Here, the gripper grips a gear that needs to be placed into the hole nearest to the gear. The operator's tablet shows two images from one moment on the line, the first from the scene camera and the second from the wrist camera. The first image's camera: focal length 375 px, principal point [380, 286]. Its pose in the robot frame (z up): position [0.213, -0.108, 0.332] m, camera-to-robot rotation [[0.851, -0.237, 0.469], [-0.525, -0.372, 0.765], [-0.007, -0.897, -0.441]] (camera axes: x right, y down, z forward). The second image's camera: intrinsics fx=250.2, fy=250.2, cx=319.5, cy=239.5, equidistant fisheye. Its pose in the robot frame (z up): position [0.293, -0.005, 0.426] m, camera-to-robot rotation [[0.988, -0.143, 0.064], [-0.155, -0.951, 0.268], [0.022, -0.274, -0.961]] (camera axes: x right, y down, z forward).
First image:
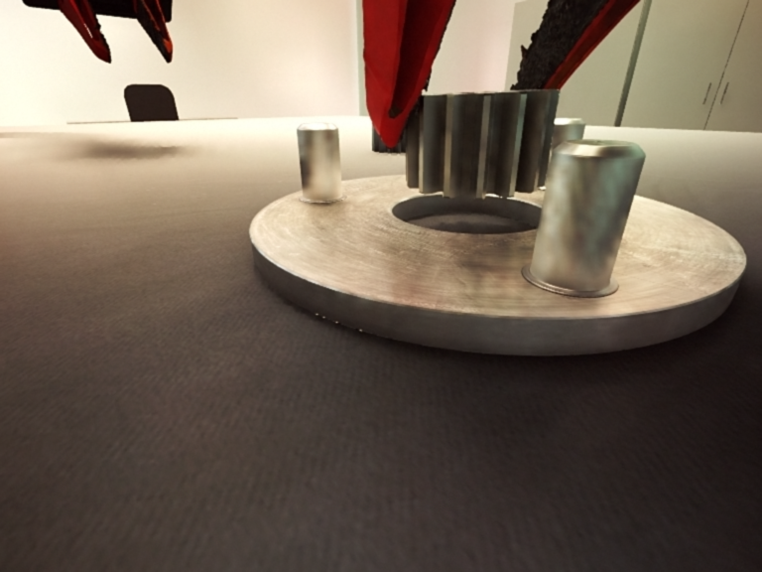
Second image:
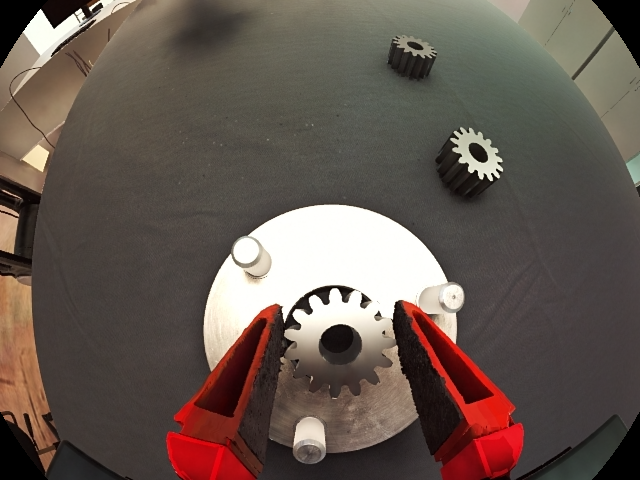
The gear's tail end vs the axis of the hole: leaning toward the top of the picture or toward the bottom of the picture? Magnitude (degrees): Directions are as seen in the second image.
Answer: 1° down

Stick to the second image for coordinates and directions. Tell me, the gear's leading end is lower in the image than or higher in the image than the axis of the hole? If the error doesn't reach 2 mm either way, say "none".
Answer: none

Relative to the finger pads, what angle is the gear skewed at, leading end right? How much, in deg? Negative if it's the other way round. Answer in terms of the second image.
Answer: 0

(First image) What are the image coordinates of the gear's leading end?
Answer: [472, 182]

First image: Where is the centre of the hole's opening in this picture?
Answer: [468, 209]

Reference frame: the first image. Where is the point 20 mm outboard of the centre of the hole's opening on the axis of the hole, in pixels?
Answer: [475, 144]

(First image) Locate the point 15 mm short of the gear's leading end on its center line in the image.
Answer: [475, 131]

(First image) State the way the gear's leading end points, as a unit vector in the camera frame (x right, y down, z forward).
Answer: [0.04, 0.89, 0.46]

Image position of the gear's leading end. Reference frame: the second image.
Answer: [337, 337]

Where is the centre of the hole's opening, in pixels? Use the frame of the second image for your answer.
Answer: [334, 334]

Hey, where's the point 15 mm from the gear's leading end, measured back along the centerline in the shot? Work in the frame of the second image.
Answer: [338, 341]

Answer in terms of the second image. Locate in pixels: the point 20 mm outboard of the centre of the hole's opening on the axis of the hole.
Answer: [338, 339]

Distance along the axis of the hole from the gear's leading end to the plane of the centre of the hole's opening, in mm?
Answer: 8.7 mm

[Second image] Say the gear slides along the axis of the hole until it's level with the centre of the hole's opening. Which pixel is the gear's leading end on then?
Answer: [335, 335]

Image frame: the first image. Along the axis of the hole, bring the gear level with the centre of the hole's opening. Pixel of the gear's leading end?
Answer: [469, 209]

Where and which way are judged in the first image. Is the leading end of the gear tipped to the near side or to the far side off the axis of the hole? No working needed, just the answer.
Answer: Far side

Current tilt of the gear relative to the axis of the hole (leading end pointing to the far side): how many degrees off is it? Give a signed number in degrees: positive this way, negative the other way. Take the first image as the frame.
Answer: +2

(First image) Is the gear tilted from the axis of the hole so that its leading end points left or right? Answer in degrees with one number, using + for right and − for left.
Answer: +1
